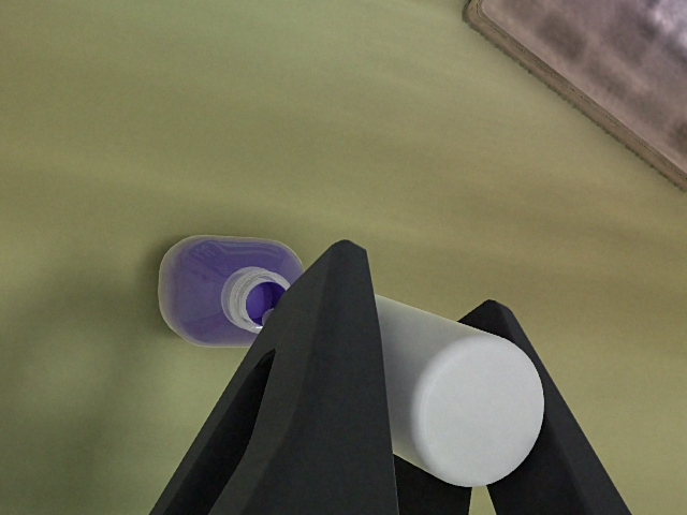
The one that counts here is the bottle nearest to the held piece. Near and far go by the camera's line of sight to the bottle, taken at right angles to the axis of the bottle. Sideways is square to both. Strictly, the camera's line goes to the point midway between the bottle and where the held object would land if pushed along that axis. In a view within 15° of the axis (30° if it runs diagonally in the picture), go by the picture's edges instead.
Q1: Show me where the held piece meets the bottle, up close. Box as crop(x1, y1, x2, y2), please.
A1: crop(130, 210, 320, 400)
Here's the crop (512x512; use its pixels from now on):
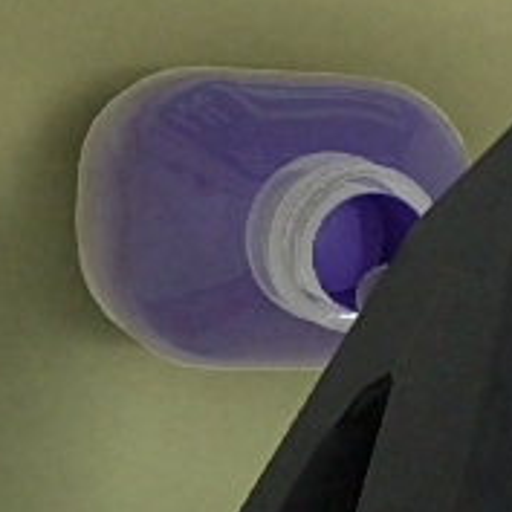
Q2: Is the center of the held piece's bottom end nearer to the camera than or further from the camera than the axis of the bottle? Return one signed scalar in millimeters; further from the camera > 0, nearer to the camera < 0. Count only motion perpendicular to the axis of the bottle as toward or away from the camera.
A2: -6.0
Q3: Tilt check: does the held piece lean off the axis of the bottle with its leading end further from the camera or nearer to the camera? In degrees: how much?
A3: Hard to tell from this view: probably between 14° nearer and 30° further. I'd look again from closer, or from another side.
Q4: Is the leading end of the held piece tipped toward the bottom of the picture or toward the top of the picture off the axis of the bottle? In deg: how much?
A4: Hard to tell from this view: probably between 39° up and 5° down. I'd look again from closer, or from another side.
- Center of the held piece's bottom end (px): (379, 293)
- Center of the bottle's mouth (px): (373, 253)
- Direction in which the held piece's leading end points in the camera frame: [-0.36, -0.05, 0.93]
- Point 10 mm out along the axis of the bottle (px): (412, 268)
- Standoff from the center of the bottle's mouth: 23.9 mm
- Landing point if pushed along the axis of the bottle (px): (289, 253)
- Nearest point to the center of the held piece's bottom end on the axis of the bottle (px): (475, 292)
